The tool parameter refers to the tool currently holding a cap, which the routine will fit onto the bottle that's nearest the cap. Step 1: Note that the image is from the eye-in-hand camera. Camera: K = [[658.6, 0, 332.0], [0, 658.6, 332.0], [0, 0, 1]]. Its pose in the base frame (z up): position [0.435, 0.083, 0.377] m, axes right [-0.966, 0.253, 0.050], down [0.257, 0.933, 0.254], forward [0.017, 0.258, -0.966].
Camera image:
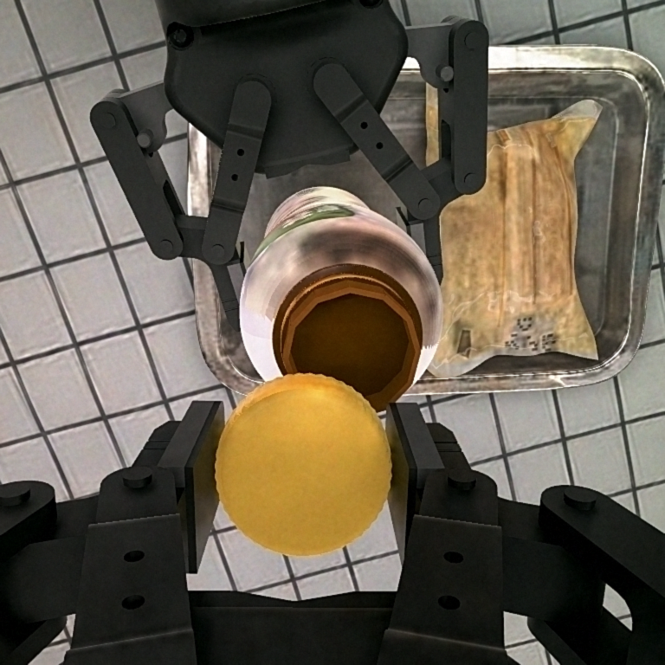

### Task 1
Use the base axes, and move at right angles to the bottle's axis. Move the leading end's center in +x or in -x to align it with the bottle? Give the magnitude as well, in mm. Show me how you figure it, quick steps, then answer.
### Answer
Move right ≈ 14.5 mm, along [-0.99, 0.14, 0.00]
Move away from the camera ≈ -19.2 mm, along [0.14, 0.99, 0.00]
x: 14.5 × -0.99 + -19.2 × 0.14 = -17.0 mm
Answer: 17.0 mm -x
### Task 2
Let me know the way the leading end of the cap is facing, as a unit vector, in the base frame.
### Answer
[0.02, 0.16, -0.99]
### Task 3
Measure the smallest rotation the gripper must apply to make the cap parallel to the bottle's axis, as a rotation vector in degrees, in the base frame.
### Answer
[-9, 1, 0]
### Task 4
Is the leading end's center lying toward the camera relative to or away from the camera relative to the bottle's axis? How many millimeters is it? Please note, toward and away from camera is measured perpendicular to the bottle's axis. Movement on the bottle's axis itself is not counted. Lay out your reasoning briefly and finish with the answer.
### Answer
Leading end at (304, 455), bottle at (352, 355)
Gap along the axis ≈ 12.4 mm
Pushed straight on, it lands at (303, 434)
Its miss has a component of 72.3 px away from the camera
Scale that way ≈ 3.76 px/mm
Offset = 72.3 / 3.76 = 19.2 mm
Answer: 19.2 mm away
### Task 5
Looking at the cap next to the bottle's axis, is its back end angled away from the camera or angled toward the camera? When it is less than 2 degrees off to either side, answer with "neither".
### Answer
toward
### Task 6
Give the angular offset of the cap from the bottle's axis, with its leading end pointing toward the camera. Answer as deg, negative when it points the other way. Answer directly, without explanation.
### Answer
-9
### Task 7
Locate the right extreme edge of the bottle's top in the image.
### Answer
(420, 346)
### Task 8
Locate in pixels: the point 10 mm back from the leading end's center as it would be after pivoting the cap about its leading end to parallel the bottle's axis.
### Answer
(304, 475)
